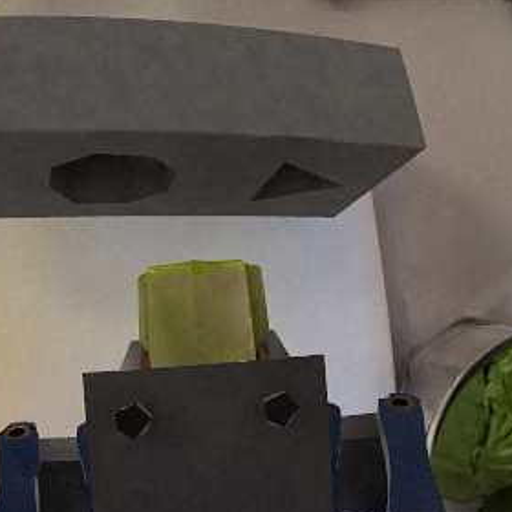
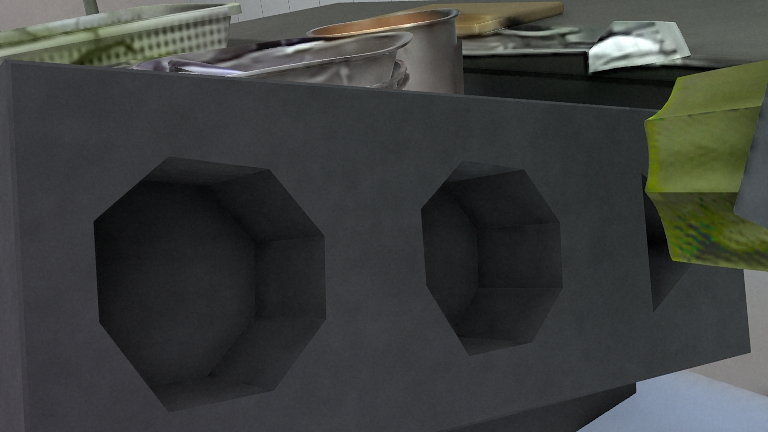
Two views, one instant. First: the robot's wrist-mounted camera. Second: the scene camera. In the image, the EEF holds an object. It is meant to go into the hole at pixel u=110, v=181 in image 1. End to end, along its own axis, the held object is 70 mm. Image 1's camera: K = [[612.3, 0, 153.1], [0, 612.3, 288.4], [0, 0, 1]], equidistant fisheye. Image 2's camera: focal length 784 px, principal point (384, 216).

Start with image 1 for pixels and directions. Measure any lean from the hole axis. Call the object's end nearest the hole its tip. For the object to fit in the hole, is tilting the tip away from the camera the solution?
Yes
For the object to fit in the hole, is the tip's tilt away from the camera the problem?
No
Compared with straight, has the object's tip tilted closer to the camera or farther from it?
Closer to the camera.
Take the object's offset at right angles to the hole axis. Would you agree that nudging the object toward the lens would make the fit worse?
Yes
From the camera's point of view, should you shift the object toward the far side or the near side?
The far side
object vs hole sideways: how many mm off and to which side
25.5 mm, right
